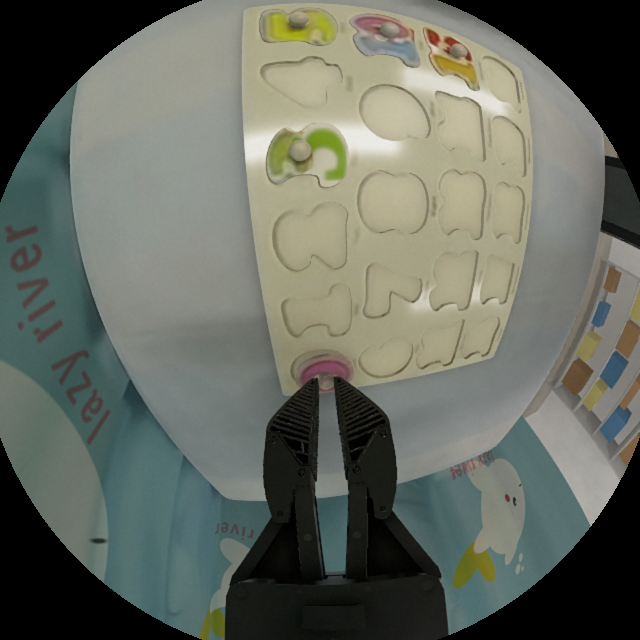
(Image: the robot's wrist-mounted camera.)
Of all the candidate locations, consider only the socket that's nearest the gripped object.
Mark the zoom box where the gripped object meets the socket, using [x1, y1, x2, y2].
[270, 300, 400, 430]
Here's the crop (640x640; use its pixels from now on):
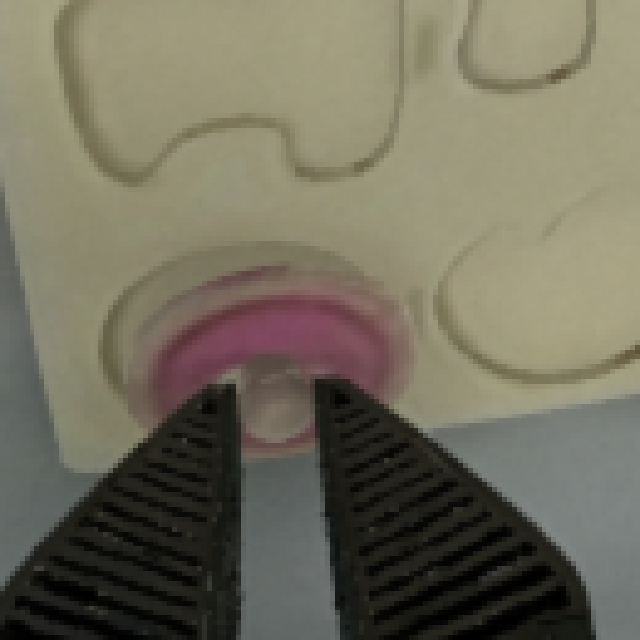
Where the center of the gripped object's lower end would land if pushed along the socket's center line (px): [266, 341]
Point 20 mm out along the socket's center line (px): [262, 437]
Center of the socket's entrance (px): [245, 345]
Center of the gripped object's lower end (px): [271, 364]
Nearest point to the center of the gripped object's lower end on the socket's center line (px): [250, 368]
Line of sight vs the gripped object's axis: 47°
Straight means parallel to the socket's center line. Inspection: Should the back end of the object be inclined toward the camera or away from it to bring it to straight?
The back end should be inclined 3° toward the camera.
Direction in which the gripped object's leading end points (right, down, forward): [-0.15, -0.54, 0.83]
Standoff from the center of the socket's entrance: 5 mm
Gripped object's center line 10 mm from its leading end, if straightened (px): [280, 410]
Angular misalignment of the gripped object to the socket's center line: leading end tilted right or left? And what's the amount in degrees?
Left, 1°
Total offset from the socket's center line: 3 mm
